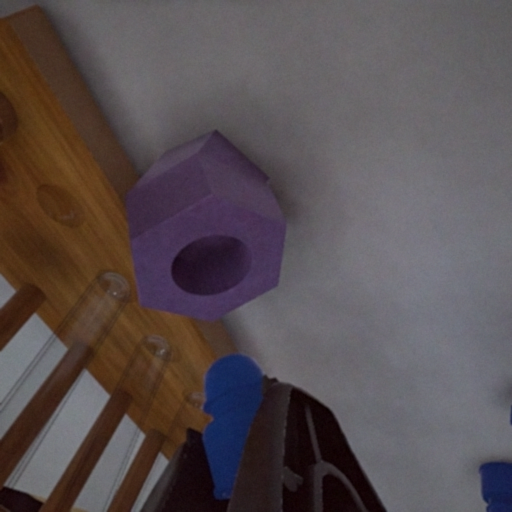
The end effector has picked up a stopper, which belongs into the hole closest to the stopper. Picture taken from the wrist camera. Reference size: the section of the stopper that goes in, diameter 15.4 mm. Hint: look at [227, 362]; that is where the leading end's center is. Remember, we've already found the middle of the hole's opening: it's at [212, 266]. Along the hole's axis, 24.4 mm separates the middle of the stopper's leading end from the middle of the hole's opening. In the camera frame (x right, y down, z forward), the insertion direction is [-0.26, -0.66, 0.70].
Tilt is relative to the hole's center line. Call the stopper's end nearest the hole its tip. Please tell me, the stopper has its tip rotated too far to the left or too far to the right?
Too far to the left.
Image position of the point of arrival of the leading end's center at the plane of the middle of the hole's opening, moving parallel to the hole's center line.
[203, 269]
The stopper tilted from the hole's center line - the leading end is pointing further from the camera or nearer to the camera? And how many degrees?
12° nearer
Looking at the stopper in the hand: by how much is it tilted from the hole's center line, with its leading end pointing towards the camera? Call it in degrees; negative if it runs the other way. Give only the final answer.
12
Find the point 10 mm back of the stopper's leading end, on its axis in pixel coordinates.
[245, 416]
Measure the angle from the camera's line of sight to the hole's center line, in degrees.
45
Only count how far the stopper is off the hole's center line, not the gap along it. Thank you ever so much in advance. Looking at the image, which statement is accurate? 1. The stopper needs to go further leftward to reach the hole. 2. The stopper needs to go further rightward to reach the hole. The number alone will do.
2
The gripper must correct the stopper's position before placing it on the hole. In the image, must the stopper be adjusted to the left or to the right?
To the right
